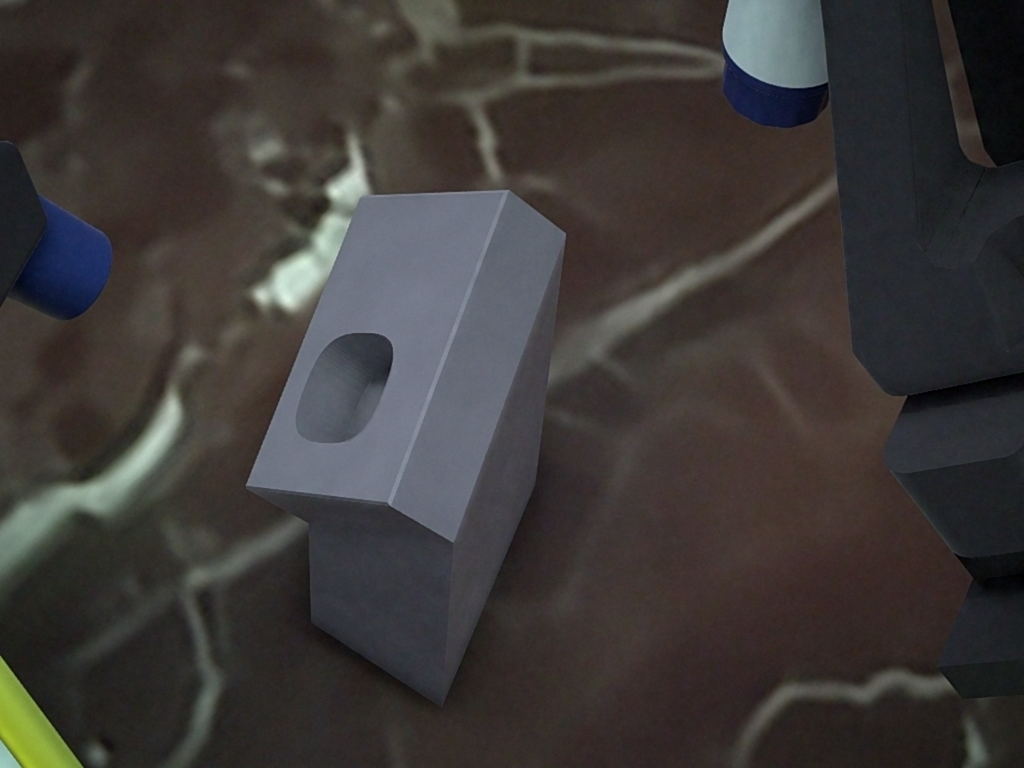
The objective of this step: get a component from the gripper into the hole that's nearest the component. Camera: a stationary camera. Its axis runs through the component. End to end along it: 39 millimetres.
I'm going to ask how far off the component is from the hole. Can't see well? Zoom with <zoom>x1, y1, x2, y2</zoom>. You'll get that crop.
<zoom>0, 20, 540, 560</zoom>
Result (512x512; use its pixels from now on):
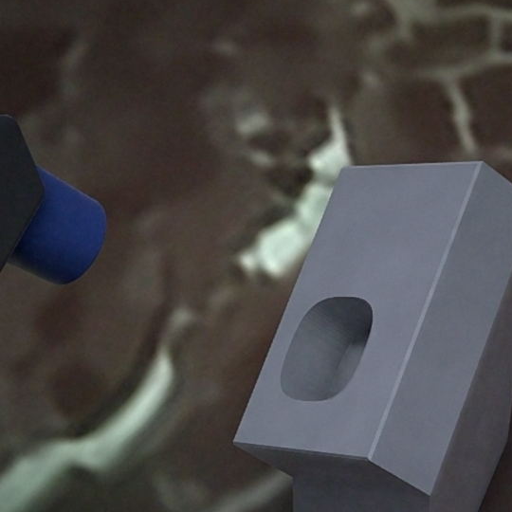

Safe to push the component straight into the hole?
Not yet. Swing the component's tail end 3° toward the top of the picture and 6° away from the viewer, pivoting on its leading end. Move the component 7.3 mm toward the top of the picture. Then push it straight in.
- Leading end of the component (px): [74, 242]
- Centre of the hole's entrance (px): [326, 348]
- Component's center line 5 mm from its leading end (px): [51, 230]
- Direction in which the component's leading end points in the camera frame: [0.60, 0.34, 0.73]
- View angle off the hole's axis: 53°
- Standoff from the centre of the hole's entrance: 56.0 mm
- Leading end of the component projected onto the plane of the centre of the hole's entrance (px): [303, 380]
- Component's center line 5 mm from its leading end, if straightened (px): [51, 228]
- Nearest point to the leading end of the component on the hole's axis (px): [98, 206]
